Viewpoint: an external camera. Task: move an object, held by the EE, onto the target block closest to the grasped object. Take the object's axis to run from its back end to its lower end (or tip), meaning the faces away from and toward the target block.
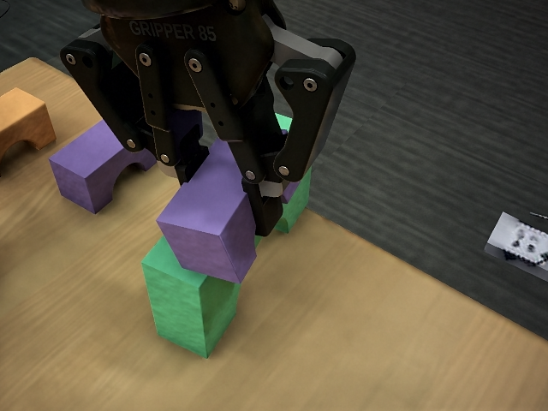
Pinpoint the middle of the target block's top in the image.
(238, 186)
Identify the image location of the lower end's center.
(243, 222)
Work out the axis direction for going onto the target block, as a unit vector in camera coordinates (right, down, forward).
[-0.02, 0.69, 0.73]
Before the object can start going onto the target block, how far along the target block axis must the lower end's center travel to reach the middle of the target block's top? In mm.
10.2 mm
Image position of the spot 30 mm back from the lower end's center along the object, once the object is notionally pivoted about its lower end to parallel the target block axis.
(242, 183)
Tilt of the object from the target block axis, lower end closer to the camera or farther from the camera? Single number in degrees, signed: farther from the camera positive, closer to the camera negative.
-2
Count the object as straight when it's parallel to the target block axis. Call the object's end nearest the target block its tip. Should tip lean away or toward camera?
away
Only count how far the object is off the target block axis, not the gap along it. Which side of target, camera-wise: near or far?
Near.
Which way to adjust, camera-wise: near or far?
Far.
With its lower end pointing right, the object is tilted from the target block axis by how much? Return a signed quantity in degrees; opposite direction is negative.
14
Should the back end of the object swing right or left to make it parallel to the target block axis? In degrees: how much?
right, 14°
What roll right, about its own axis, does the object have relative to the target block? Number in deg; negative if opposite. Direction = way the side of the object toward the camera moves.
1
